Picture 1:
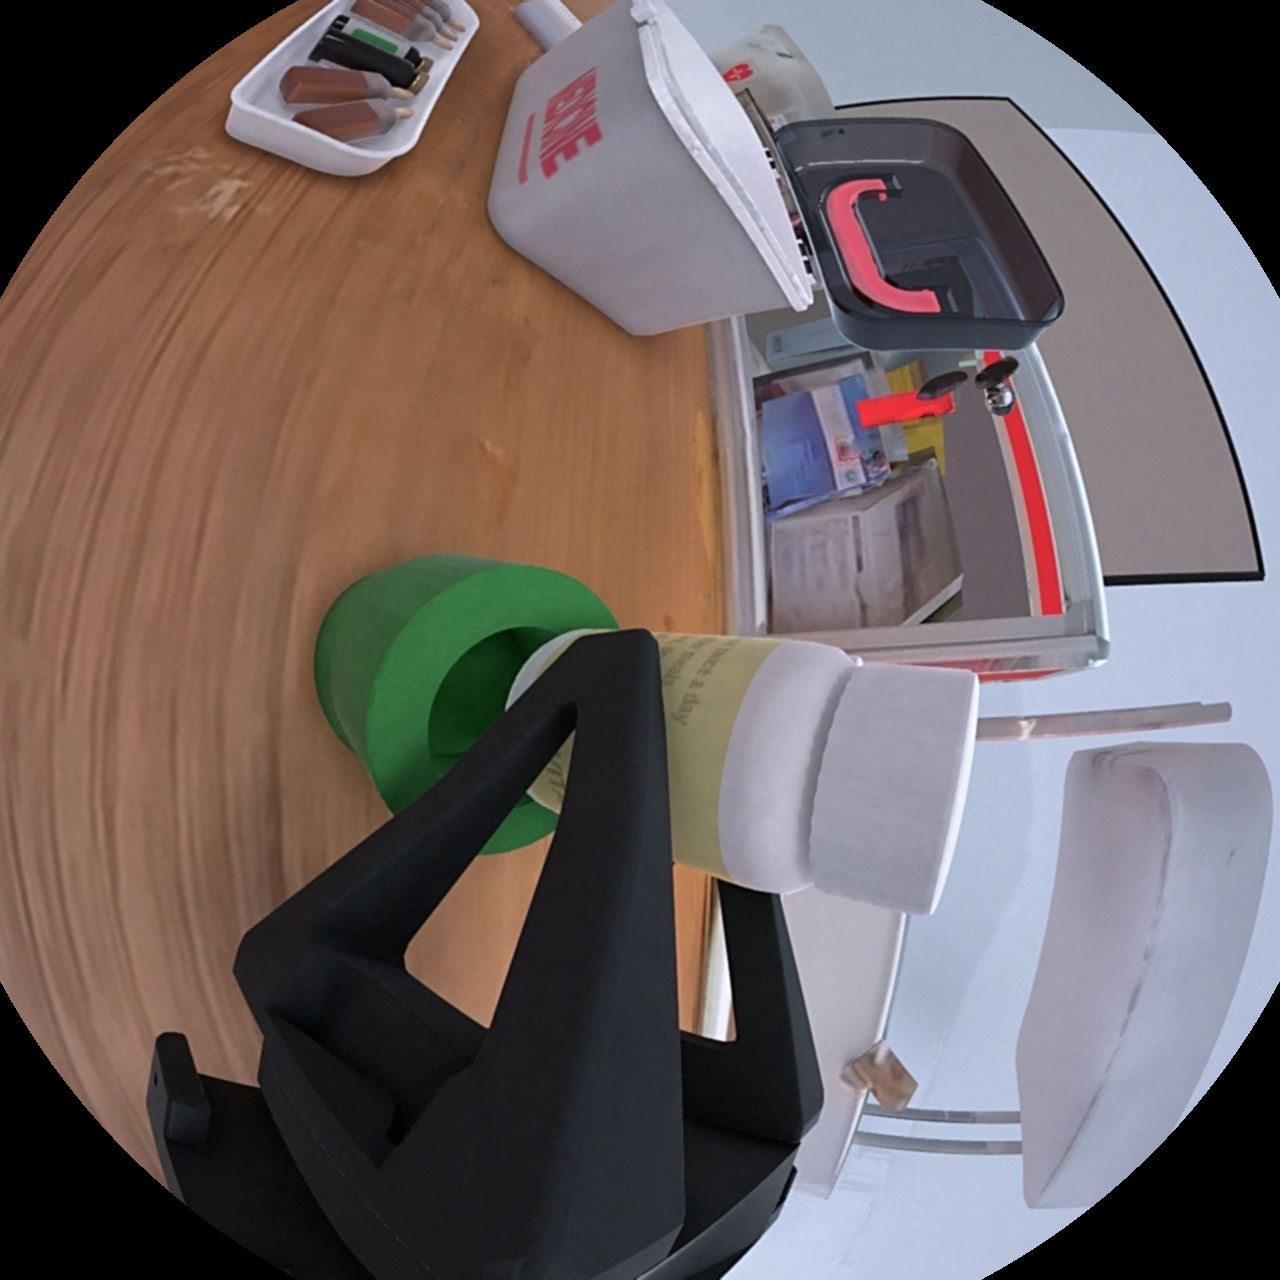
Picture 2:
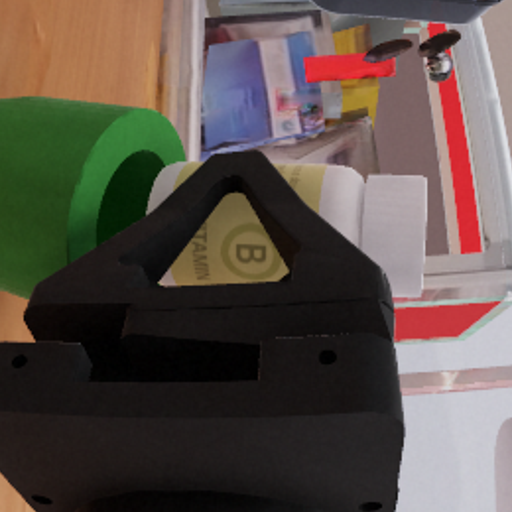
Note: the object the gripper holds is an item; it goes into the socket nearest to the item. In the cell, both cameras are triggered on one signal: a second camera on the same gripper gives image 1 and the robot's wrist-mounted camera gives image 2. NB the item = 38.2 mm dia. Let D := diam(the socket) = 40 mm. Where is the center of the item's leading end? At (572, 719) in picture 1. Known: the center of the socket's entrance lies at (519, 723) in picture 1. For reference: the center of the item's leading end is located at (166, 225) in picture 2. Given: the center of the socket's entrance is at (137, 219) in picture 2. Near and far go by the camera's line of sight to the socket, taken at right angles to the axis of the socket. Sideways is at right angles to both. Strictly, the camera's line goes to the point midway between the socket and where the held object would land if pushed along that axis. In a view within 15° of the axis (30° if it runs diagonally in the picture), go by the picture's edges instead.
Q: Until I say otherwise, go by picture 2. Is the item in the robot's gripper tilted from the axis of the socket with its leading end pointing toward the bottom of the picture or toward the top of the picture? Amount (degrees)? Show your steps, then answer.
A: Leading end at (166, 225)
50 mm back along its center line: (334, 233)
If it were straight, that would be at (328, 258)
The difference has a component of 25.5 px toward the top of the picture
At about 3.67 px/mm, that's 25.5 / 3.67 = 6.9 mm
Its rear end leans asin(6.9 / 50) = 8° that way, so its leading end points toward the bottom of the picture
=> down, 8°
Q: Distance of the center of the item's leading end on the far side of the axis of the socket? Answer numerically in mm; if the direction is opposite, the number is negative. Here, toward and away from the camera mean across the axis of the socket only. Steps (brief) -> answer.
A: Picture 2: leading end at (166, 225), socket at (137, 219)
Picture 1: leading end at (572, 719), socket at (519, 723)
Let g be the gap along the axis, d the offset away from picture 2's camera, and s the offset downward in picture 2
s ≈ -0.1 mm
In picture 2 it looks 8.8 mm out along the axis: 0.86 g + 0.51 d = 8.8
In picture 1 it looks -6.8 mm across the axis (down is positive): -0.65 d + 0.76 s = -6.8
Solving: g = 4.1 mm, d = 10.3 mm
=> +10.3
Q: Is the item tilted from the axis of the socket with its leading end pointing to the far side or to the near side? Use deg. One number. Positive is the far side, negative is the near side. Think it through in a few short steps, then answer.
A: If it were straight, the item would be seen about 62° from end-on
It's seen about 68° from end-on
Its rear end leans 68 - 62 = 6° to the far side, so its leading end points to the near side
=> -6
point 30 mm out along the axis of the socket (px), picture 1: (614, 783)
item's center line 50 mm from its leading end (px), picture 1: (797, 768)
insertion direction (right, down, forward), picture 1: [-0.68, -0.20, 0.70]
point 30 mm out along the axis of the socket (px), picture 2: (232, 239)
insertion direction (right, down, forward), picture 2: [-0.89, -0.14, 0.44]
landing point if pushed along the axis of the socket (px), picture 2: (154, 222)
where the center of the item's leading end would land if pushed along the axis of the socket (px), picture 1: (560, 713)
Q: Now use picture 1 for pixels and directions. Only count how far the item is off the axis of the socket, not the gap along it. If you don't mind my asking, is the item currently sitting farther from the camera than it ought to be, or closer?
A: farther
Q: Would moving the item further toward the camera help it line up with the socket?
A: Yes
